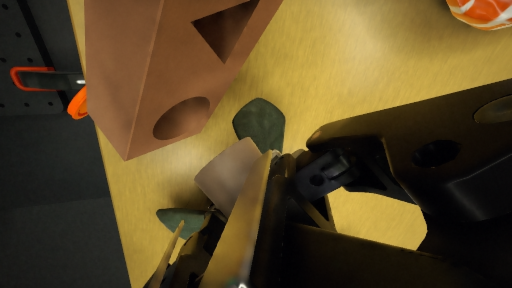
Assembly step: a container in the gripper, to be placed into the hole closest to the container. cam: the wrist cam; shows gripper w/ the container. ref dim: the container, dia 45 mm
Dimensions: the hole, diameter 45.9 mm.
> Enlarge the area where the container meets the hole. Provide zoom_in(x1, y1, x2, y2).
zoom_in(100, 50, 260, 210)
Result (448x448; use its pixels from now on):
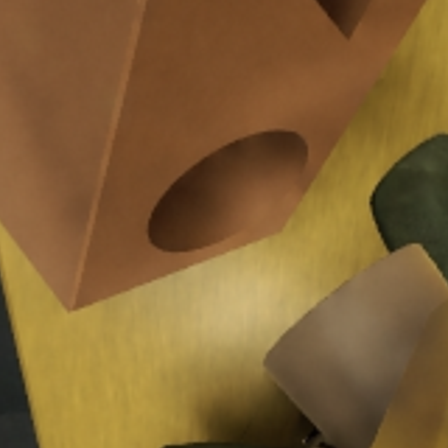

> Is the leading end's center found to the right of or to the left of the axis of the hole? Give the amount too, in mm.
4 mm right

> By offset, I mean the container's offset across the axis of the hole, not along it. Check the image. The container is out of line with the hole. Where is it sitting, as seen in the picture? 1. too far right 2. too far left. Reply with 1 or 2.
1

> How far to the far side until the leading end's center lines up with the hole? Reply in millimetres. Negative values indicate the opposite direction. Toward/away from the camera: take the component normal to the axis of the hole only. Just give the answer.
9

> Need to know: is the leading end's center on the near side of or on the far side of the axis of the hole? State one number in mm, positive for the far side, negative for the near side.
-9
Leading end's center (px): (345, 305)
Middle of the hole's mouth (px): (235, 194)
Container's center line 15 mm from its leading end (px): (385, 355)
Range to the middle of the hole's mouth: 14.0 cm
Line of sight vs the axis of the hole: 65°
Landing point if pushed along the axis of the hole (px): (237, 172)
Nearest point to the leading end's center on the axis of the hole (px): (336, 319)
